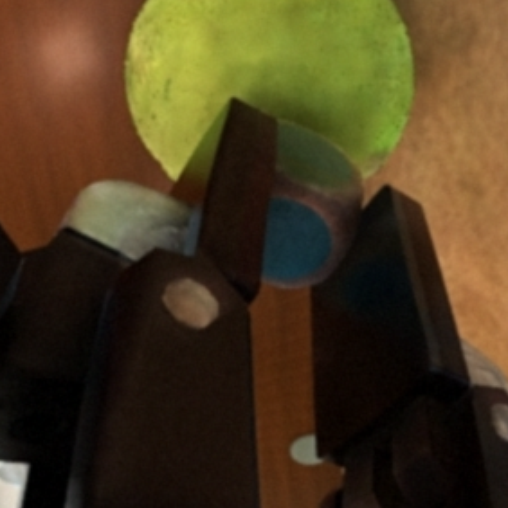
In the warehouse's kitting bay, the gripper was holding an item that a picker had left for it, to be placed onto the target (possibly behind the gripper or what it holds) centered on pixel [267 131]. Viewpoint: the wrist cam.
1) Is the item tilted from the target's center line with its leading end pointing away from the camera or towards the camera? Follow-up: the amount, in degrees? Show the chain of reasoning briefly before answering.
If it were straight, the item would be seen about 28° from end-on
It's seen about 28° from end-on
Its tail end leans 28 - 28 = 0°
=> 0°
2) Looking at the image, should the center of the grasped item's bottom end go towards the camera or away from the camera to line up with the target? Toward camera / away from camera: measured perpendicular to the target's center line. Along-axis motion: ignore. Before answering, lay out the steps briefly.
Leading end at [286, 171], target at [267, 131]
Gap along the axis ≈ 5.2 mm
Pushed straight on, it lands at [286, 157]
Its miss has a component of 25.0 px away from the camera
Scale that way ≈ 5.06 px/mm
Offset = 25.0 / 5.06 = 4.9 mm
=> Towards
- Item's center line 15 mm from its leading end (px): [288, 218]
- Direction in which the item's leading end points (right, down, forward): [-0.04, -0.45, 0.89]
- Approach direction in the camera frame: [-0.03, -0.44, 0.90]
